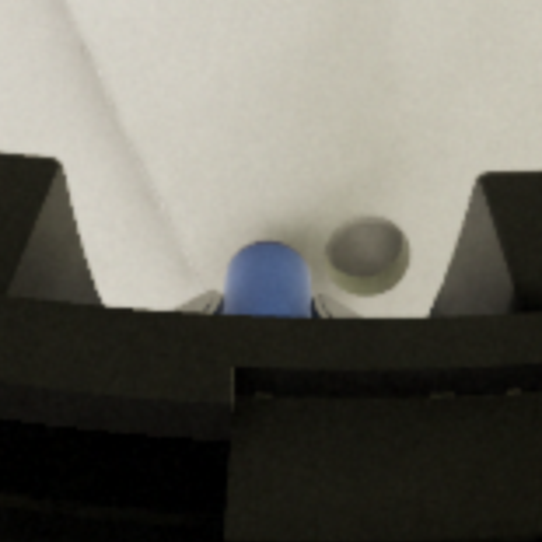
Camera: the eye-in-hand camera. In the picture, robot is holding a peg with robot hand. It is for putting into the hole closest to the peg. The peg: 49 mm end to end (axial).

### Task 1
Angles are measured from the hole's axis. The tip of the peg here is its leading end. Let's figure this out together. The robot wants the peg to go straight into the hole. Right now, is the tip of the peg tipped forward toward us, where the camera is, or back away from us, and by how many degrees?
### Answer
Forward toward us, 7 degrees.

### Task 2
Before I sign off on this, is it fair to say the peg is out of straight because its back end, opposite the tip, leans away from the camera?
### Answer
Yes

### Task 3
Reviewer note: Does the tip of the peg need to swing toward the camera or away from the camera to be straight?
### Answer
The tip needs to swing 7° away from the camera.

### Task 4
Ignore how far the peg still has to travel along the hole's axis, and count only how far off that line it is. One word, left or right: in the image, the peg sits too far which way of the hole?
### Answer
left

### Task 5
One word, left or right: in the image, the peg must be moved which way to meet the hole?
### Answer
right

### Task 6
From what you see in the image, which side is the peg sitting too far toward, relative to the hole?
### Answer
The left
